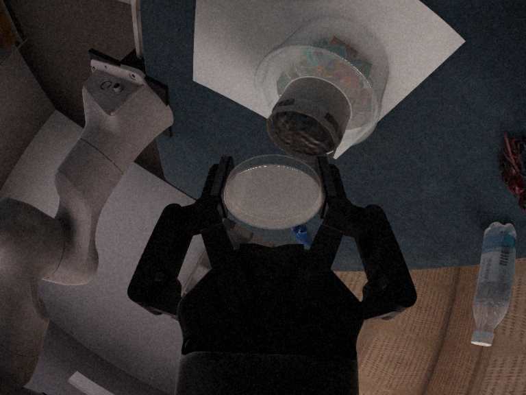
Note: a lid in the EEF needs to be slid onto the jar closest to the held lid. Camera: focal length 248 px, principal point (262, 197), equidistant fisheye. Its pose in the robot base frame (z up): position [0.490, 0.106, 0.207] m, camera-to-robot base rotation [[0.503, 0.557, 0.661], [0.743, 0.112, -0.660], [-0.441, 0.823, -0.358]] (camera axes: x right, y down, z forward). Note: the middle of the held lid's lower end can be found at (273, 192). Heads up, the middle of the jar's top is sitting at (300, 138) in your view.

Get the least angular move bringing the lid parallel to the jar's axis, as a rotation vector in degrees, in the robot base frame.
[29, 3, 0]
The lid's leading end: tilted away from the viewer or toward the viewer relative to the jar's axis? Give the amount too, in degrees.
22° away
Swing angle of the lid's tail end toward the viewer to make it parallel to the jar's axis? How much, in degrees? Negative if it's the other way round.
-22
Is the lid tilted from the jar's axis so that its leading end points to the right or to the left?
left
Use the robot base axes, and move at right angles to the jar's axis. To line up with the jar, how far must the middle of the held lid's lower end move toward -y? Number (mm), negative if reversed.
-1
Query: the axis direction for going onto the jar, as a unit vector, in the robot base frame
[0.00, 0.00, -1.00]
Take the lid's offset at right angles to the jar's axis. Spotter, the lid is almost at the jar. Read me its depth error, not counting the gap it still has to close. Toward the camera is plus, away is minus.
-2 mm
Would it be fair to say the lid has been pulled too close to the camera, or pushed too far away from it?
pushed
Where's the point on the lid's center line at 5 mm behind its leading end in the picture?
(273, 198)
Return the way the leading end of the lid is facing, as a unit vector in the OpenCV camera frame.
[0.05, -0.75, 0.66]
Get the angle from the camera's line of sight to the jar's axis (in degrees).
53
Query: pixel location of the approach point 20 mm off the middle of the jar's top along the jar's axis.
(288, 160)
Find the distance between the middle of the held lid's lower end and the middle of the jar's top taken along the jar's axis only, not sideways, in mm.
44
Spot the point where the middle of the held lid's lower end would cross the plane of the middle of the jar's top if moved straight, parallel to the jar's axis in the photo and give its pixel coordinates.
(300, 140)
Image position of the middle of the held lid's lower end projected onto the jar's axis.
(273, 190)
